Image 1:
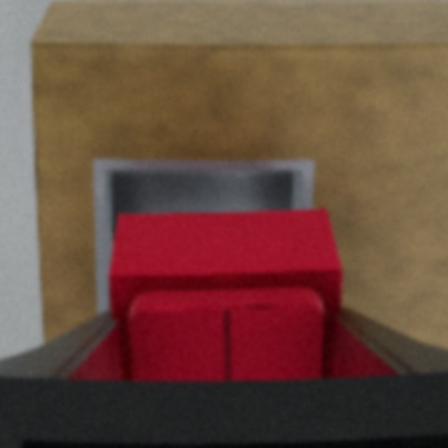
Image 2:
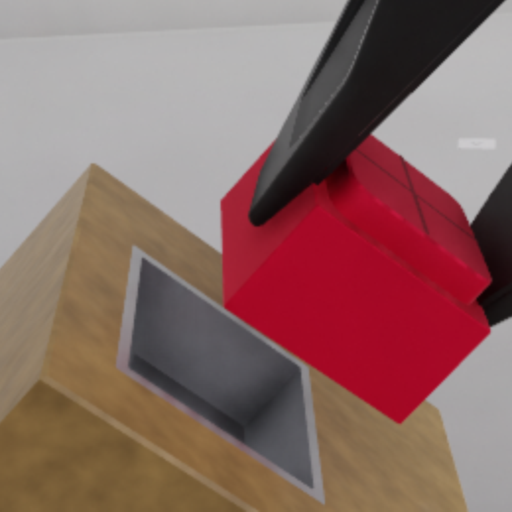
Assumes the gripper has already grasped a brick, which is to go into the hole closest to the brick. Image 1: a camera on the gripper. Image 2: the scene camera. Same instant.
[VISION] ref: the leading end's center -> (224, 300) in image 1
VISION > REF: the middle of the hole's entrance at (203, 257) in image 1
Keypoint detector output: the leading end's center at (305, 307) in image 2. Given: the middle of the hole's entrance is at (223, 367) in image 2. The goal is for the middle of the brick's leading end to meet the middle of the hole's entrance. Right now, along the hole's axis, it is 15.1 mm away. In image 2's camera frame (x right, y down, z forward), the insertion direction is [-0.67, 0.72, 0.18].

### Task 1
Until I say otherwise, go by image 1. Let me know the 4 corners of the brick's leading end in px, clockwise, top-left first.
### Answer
(117, 213), (327, 207), (323, 376), (128, 382)

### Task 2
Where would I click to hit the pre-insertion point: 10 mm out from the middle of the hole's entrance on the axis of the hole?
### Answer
(203, 285)

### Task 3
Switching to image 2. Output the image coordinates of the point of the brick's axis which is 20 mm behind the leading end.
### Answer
(395, 212)

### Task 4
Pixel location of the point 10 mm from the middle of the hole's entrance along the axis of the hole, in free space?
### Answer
(267, 320)

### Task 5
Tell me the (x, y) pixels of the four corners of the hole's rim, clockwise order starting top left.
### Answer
(141, 256), (300, 367), (314, 490), (128, 367)

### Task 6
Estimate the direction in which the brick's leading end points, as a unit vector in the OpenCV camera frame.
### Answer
[-0.66, 0.72, 0.21]

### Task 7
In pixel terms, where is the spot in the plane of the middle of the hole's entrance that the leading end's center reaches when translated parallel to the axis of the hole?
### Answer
(239, 378)

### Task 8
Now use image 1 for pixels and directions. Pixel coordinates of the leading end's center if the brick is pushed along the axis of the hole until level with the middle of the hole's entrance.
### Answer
(221, 257)

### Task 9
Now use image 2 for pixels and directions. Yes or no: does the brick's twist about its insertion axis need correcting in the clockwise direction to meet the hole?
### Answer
Yes

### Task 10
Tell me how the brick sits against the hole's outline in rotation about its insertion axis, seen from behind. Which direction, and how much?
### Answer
Counterclockwise, 2 degrees

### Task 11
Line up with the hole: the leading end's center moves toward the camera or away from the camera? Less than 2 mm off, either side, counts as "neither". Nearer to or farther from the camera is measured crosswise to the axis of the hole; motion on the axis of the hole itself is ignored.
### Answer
neither

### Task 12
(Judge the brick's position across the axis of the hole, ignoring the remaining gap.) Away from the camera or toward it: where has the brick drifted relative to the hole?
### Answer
Away from it

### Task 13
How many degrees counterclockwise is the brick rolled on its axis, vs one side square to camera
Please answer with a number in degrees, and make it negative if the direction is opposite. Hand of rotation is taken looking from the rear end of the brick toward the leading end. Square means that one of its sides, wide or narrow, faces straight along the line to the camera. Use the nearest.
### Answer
+24
